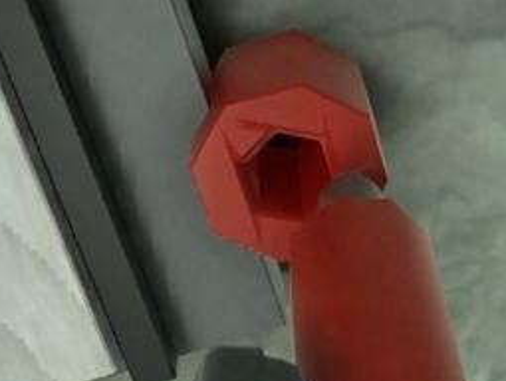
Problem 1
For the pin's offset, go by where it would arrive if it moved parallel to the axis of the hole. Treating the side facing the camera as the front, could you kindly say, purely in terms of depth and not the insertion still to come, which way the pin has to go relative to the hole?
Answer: Toward the front
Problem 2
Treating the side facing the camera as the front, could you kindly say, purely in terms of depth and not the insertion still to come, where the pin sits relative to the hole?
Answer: Behind it
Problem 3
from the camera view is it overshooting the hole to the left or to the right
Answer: to the right
